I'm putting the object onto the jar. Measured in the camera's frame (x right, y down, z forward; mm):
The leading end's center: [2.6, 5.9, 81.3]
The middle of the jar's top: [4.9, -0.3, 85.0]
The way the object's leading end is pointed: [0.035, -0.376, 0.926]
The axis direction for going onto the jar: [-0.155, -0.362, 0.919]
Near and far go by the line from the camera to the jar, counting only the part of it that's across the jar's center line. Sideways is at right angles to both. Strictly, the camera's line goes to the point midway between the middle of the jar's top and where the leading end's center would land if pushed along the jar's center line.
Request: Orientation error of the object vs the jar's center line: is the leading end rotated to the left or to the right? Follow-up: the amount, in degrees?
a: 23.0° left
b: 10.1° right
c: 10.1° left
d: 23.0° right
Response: b
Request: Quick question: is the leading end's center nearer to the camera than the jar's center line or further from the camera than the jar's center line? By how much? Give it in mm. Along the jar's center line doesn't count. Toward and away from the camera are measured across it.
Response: 2.6 mm further
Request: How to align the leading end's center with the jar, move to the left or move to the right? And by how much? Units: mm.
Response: 4.8 mm right
